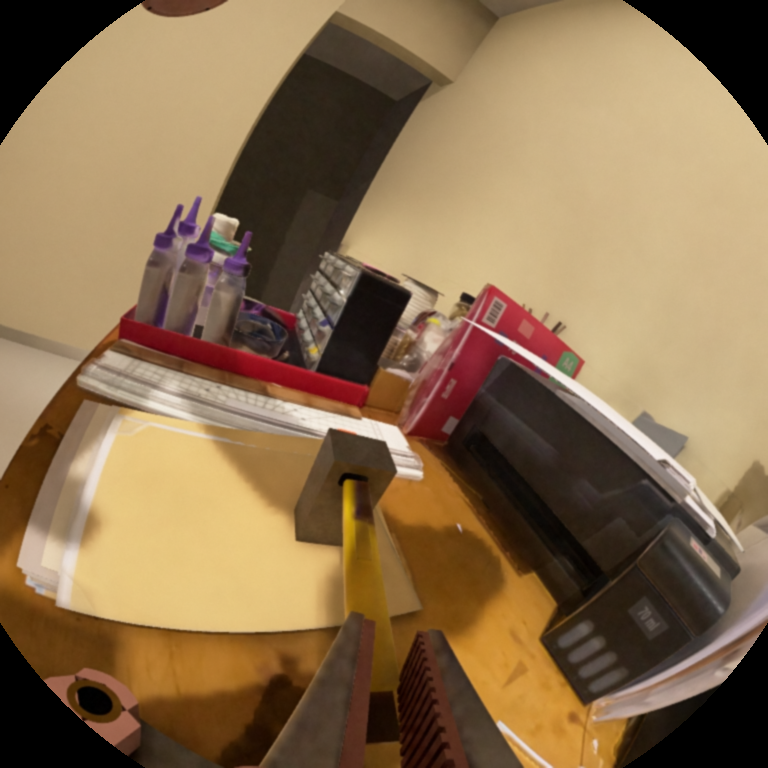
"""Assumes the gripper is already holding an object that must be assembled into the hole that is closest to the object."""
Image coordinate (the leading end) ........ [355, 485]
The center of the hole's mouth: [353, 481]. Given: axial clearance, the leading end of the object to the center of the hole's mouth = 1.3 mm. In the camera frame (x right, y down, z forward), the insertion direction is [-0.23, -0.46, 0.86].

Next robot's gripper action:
Swing the object's tail end 5° to the right and 14° further from the camera, pivoting on its leading end. Twist it 11° clockwise, as seen from its tail end. Move the object 0.0009 m to the left and 0.0022 m nearer to the camera. Then guide it straight in.

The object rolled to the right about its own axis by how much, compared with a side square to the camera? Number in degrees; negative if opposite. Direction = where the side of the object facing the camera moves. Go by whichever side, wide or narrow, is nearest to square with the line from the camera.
13

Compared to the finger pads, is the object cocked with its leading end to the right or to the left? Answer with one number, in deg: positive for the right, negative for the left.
-15
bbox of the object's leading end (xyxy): [343, 478, 367, 492]
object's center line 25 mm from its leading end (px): [357, 513]
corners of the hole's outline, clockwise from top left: [343, 471], [370, 476], [362, 490], [336, 485]
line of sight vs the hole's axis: 46°
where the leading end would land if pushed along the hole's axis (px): [355, 483]
